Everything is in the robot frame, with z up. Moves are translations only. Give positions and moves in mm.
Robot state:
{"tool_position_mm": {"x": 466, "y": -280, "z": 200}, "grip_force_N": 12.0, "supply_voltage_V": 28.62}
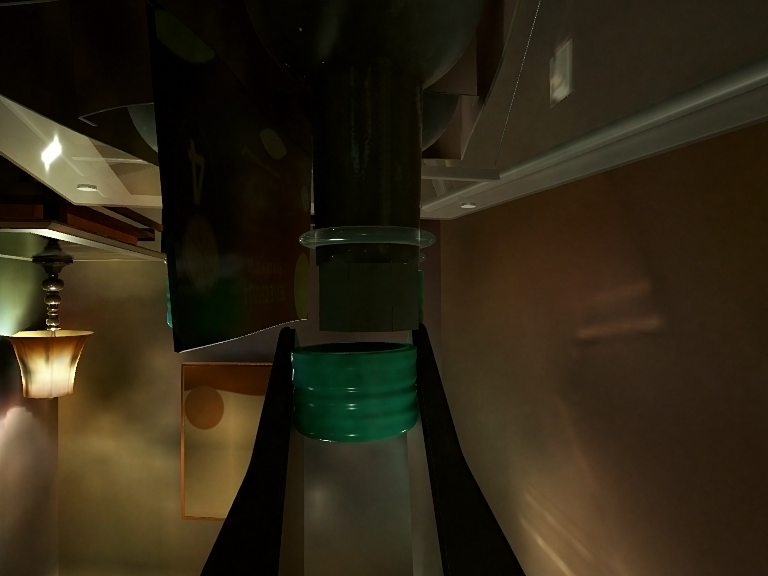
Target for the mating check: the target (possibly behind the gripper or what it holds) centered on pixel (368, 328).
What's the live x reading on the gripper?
466 mm
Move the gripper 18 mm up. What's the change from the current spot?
{"x": 0, "y": 0, "z": 18}
